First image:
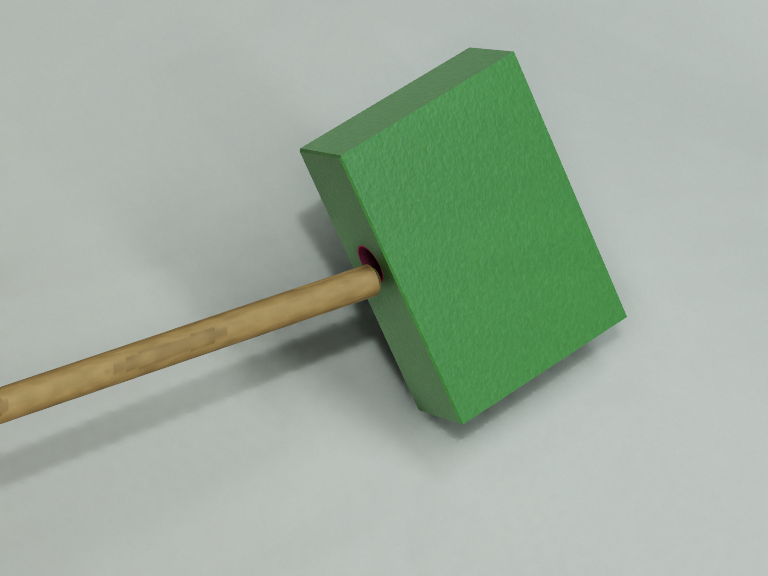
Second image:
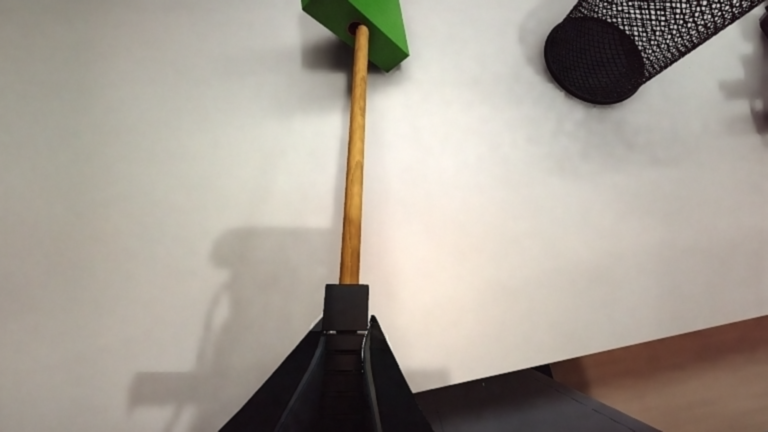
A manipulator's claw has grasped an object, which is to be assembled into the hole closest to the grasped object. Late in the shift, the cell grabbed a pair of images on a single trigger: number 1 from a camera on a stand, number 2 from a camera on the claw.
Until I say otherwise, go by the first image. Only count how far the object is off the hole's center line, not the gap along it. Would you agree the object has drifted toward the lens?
Yes
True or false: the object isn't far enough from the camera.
True
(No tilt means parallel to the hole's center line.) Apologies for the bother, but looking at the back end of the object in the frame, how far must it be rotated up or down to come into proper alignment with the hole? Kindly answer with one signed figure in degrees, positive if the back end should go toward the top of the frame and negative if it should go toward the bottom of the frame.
-12°
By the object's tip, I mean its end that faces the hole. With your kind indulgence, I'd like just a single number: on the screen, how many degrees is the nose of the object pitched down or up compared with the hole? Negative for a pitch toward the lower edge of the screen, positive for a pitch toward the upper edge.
-12°
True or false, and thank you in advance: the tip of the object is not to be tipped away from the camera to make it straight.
True
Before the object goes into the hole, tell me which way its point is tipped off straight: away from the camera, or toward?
Away
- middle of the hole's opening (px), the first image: [370, 264]
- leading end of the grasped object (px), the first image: [375, 278]
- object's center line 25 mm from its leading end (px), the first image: [284, 309]
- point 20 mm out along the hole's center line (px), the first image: [303, 305]
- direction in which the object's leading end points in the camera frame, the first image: [0.86, -0.29, 0.43]
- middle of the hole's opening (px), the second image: [355, 28]
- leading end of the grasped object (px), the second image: [362, 30]
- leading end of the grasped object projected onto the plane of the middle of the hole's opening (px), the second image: [362, 28]
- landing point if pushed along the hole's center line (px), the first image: [380, 275]
